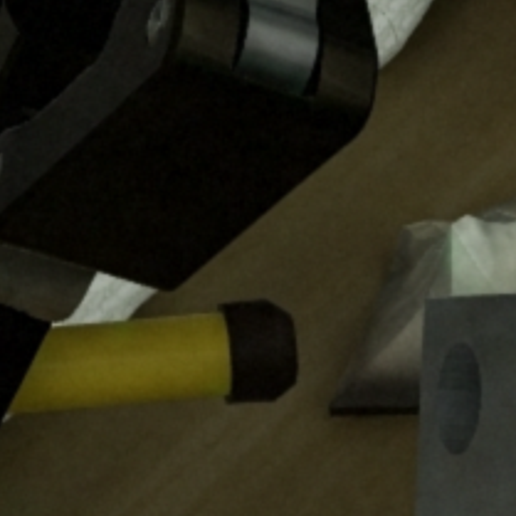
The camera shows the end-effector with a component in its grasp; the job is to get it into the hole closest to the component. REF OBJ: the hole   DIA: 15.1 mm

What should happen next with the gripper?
Tilt the component's back end 8° toward the top of the picture and 13° to the near side, pivoting on its leading end. Move the component 5.6 mm toward the bottom of the picture and 4.2 mm to the near side. Then slide it straight in.
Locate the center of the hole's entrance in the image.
(458, 398)
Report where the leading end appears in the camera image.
(291, 348)
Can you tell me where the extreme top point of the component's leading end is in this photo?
(287, 303)
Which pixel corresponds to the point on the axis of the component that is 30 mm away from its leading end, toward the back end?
(68, 366)
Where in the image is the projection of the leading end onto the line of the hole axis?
(300, 390)
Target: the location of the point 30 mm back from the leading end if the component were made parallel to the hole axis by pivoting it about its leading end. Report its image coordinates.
(79, 337)
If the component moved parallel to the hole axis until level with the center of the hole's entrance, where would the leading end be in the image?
(448, 356)
